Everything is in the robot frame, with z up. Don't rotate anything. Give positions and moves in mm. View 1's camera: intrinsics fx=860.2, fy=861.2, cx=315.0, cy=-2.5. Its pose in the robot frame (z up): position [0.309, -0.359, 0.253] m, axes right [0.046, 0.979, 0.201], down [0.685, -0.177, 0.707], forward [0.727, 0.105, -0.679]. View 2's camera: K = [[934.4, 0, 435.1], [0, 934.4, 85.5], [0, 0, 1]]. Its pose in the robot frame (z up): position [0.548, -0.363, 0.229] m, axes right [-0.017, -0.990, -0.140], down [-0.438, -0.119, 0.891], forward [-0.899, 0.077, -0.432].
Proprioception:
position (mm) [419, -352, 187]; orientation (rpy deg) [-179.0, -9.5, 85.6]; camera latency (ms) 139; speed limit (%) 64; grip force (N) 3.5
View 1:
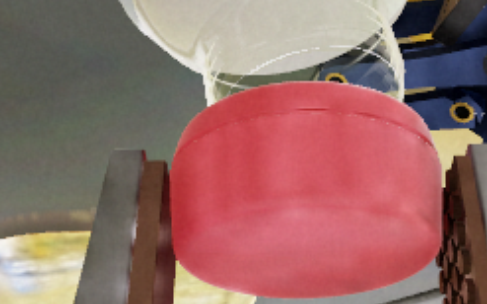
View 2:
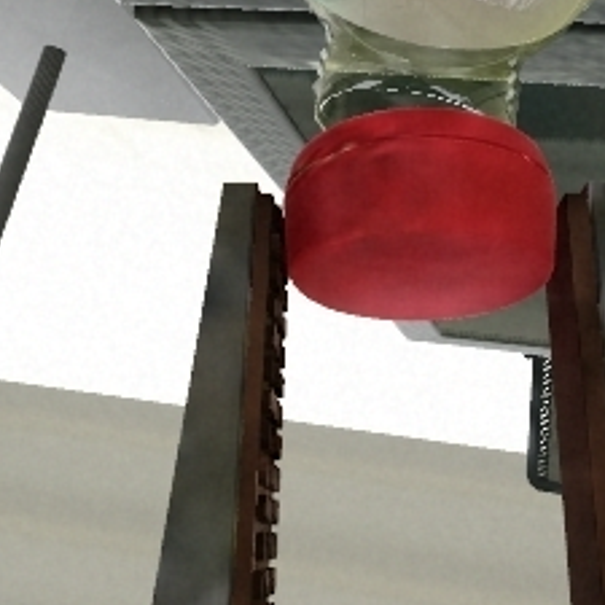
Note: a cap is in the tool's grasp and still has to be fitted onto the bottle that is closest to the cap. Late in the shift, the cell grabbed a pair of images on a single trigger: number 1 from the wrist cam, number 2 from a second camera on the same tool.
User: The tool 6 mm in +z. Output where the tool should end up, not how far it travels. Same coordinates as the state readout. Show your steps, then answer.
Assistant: Now at [419, -352, 187]
Move by [0, 0, 6]
x: 419 + 0 = 419
y: -352 + 0 = -352
z: 187 + 6 = 193
Answer: [419, -352, 193]
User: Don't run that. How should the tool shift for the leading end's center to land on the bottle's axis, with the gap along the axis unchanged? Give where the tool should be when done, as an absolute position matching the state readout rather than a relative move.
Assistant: [419, -350, 187]
